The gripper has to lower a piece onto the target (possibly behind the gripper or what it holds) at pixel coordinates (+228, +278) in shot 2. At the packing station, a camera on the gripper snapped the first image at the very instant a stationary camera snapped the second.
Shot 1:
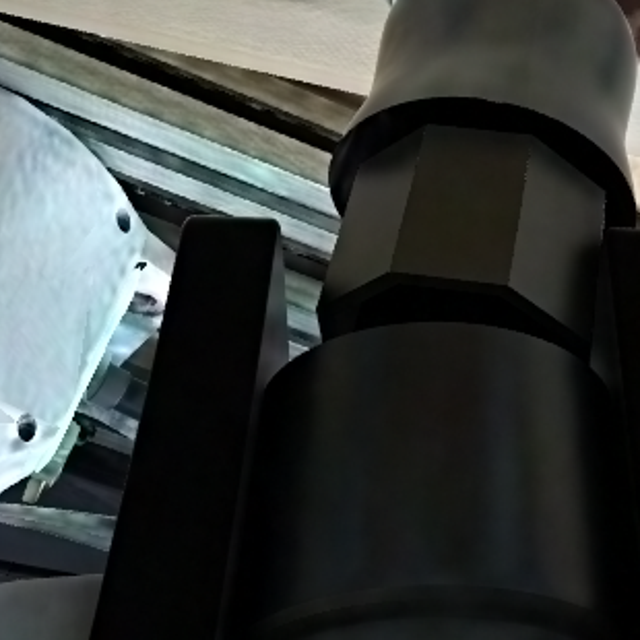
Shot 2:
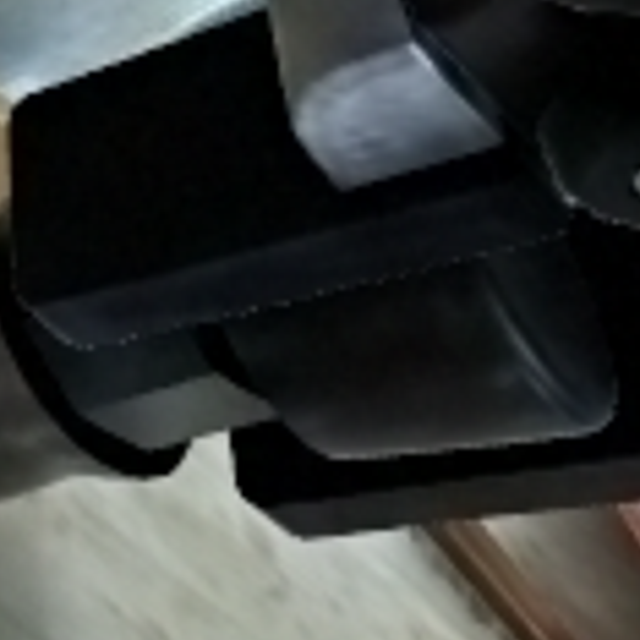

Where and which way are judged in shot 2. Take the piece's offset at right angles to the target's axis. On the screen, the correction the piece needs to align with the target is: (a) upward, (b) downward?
(a) upward
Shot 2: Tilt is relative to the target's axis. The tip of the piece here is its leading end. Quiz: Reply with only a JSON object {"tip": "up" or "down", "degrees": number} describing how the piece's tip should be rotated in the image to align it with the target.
{"tip": "down", "degrees": 5}
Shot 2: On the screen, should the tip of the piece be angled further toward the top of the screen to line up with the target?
No
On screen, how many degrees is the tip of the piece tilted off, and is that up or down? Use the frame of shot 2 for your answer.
5°, up
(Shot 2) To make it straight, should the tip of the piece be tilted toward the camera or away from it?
The tip should be tilted 8° away from the camera.
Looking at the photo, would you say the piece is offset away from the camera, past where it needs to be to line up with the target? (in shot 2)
No
